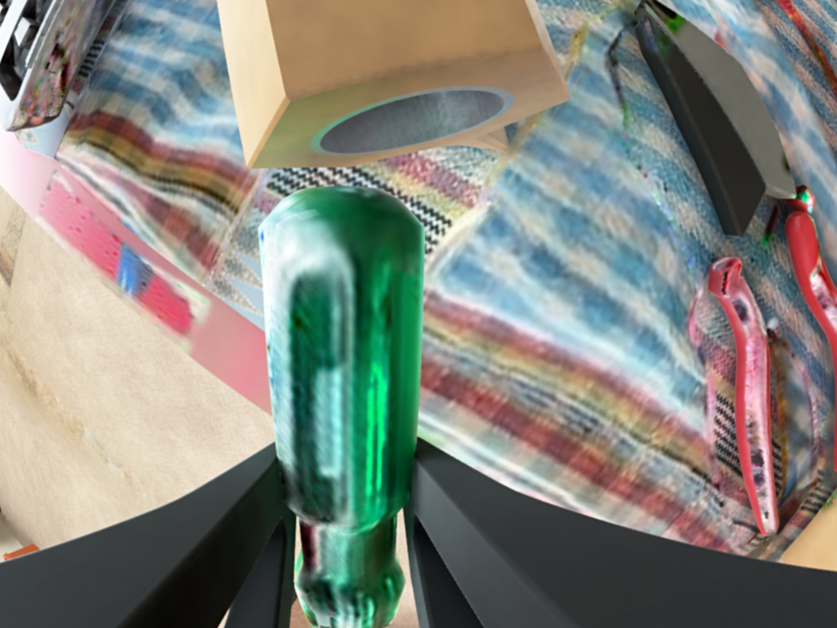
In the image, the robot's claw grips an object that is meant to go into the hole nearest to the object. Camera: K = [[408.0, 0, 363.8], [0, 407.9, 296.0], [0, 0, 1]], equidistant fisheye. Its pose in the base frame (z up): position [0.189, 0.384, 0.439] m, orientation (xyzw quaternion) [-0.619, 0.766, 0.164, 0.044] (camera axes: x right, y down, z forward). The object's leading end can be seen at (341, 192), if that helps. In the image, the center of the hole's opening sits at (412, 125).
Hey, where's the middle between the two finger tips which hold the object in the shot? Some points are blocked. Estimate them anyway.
(348, 467)
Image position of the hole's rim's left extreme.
(321, 147)
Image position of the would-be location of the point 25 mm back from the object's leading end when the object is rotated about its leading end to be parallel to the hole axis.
(380, 356)
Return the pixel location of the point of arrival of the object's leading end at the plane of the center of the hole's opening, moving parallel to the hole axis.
(329, 145)
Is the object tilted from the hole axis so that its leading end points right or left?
right
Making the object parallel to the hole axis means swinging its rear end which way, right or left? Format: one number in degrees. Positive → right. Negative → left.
13
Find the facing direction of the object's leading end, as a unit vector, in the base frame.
[0.97, -0.21, -0.08]
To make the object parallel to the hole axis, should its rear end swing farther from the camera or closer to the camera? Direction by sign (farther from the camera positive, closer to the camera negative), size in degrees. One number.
2
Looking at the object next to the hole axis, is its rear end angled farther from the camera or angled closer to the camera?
closer
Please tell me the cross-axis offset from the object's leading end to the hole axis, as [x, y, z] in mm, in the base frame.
[0.0, -12.1, -2.5]
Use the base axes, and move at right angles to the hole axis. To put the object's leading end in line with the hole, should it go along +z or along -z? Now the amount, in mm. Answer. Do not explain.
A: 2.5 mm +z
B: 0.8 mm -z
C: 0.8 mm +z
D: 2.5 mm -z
D
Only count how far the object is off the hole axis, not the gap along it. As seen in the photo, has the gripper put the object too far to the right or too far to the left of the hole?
It has put it too far to the left.
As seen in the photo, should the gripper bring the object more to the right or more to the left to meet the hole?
It should bring it more to the right.
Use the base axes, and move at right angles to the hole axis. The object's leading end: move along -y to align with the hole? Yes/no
yes
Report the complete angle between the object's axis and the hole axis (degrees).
13
